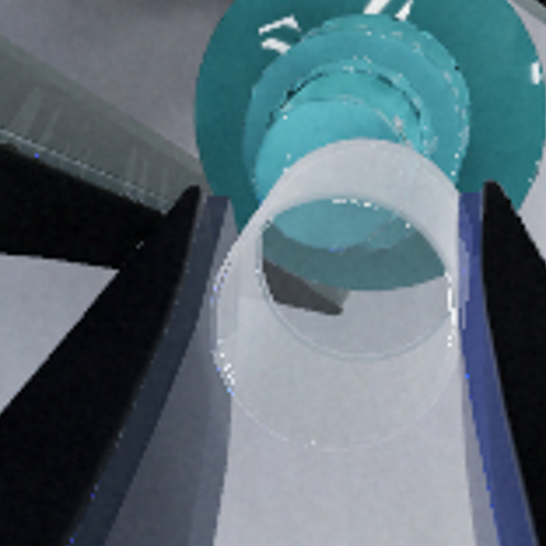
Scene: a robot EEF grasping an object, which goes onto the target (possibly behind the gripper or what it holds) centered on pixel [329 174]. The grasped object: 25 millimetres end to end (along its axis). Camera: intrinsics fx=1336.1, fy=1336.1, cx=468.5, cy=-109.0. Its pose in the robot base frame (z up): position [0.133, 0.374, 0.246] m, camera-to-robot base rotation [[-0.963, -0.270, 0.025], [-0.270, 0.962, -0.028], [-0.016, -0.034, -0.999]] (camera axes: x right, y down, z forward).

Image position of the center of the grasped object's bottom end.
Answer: (363, 249)
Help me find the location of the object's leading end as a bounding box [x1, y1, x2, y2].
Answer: [254, 138, 473, 360]
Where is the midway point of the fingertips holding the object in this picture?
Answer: (350, 232)
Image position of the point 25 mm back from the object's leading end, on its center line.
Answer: (335, 322)
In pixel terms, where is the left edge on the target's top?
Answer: (252, 174)
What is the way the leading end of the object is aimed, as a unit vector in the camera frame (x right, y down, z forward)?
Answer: [0.01, 0.05, 1.00]
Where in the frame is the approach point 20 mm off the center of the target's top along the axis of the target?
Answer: (299, 218)
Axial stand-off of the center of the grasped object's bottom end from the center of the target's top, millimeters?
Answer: Can't tell exactly from nearly end-on: about 0 to 10 mm. A look from the side would settle it.
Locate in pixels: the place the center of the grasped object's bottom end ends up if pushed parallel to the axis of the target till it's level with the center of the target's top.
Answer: (365, 244)
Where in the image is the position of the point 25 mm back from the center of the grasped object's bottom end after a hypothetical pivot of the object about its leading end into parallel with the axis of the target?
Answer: (332, 327)
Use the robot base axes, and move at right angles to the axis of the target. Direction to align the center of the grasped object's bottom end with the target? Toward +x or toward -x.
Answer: +x
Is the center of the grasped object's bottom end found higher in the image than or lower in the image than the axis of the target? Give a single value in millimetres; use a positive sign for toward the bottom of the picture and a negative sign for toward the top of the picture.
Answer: 6.6
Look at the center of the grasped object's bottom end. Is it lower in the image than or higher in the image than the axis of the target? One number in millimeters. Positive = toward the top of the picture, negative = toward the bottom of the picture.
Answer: -6.6
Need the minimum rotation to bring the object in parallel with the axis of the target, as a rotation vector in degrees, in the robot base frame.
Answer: [-1, 0, 0]
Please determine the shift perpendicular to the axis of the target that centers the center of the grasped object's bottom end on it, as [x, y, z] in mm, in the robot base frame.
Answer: [5.1, -5.4, 0.0]
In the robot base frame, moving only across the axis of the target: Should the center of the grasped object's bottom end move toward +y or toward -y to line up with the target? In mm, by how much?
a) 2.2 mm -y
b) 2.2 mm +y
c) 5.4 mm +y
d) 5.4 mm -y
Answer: d
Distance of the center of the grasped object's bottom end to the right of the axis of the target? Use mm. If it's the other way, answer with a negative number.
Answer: 3.4
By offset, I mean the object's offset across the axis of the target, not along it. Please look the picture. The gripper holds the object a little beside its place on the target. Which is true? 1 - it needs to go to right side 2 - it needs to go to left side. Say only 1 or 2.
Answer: 2
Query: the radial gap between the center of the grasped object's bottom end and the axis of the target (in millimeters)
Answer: 7.5 mm
